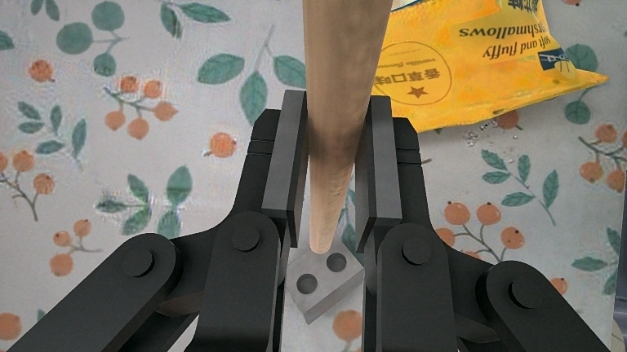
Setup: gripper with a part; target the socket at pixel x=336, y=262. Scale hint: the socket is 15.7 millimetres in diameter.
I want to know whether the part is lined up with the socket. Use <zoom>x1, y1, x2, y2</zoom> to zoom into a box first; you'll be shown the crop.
<zoom>270, 190, 370, 290</zoom>
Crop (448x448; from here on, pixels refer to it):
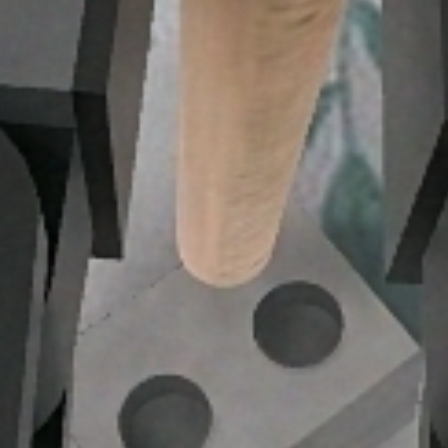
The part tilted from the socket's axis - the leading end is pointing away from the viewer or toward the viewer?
Away
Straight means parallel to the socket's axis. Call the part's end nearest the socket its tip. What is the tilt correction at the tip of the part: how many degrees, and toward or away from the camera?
13° toward the camera
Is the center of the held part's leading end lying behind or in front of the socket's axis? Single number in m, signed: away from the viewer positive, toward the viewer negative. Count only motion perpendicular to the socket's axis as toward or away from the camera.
0.002
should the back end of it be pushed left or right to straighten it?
left
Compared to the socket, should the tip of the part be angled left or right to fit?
Right.
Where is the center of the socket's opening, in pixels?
(297, 323)
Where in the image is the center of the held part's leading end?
(225, 239)
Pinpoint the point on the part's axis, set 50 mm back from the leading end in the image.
(234, 151)
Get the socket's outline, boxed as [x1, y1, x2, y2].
[252, 281, 343, 368]
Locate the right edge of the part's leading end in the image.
(273, 234)
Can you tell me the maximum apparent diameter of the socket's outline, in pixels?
92 px
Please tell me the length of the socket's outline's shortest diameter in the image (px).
86 px
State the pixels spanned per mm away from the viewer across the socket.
5.6
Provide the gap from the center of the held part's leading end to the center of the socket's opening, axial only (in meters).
0.032 m
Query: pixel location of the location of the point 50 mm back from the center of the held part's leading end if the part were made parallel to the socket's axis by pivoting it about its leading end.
(195, 71)
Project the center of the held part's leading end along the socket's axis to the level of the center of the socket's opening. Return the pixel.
(238, 318)
